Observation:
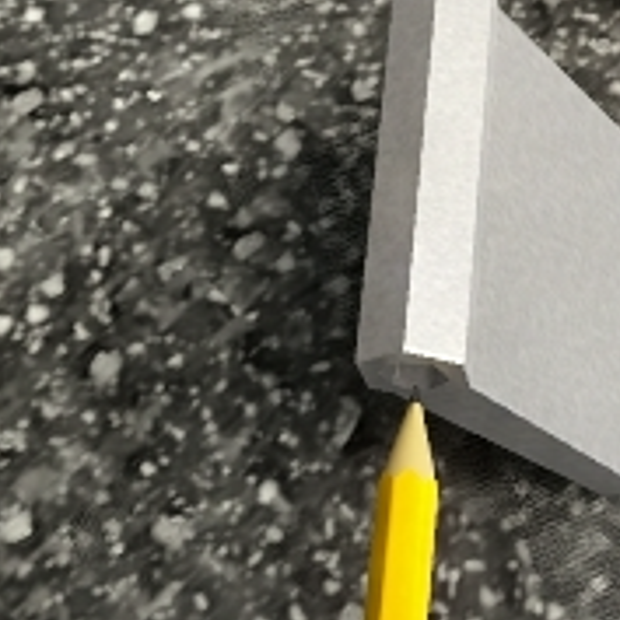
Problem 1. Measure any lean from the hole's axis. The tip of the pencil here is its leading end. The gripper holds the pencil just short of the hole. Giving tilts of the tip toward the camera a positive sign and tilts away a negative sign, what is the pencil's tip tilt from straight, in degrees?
-5°
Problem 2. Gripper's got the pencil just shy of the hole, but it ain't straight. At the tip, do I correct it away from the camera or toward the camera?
Toward
